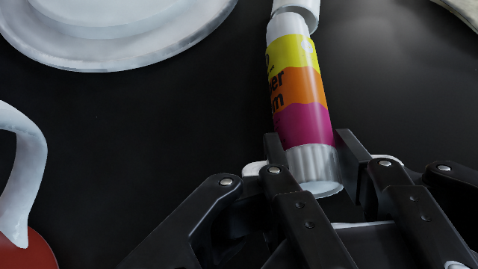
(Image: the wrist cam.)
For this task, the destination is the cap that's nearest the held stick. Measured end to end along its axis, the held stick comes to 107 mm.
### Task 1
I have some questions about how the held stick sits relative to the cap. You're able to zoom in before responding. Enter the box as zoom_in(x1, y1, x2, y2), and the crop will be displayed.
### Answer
zoom_in(220, 0, 400, 180)
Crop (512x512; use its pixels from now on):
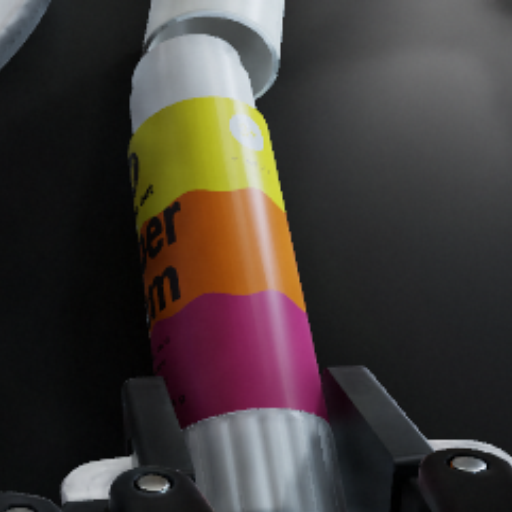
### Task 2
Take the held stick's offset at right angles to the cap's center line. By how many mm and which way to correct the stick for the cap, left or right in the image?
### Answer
4.7 mm right
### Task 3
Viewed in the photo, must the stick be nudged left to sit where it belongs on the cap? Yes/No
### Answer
No
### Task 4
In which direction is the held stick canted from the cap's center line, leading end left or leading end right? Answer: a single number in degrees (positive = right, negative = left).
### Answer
-13.2
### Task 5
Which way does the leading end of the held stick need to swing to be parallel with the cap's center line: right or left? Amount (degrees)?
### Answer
13.2 degrees right
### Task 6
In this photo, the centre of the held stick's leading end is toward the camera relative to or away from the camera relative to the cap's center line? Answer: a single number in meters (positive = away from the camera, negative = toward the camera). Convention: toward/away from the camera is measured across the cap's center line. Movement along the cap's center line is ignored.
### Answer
-0.0008
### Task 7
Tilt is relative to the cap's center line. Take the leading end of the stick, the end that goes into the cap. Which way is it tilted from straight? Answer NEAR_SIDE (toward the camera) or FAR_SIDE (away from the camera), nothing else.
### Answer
FAR_SIDE
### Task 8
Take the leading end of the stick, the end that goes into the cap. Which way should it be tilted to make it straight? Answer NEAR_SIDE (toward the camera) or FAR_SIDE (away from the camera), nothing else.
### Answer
NEAR_SIDE
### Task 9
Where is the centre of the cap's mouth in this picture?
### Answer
(208, 65)
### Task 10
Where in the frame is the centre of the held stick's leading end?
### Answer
(186, 75)
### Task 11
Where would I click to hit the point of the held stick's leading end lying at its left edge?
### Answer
(132, 78)
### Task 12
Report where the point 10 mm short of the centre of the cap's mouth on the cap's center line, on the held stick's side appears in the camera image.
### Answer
(204, 99)
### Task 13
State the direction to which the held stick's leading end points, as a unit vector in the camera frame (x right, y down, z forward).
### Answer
[-0.06, -0.89, 0.46]
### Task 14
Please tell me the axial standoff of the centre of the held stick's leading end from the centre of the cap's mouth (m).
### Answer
0.0044
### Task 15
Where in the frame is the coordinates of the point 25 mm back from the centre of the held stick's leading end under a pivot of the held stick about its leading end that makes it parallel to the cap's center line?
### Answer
(172, 165)
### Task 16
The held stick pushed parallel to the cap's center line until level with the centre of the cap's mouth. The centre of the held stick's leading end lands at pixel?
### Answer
(188, 60)
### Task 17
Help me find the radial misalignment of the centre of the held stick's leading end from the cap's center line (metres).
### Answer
0.0047
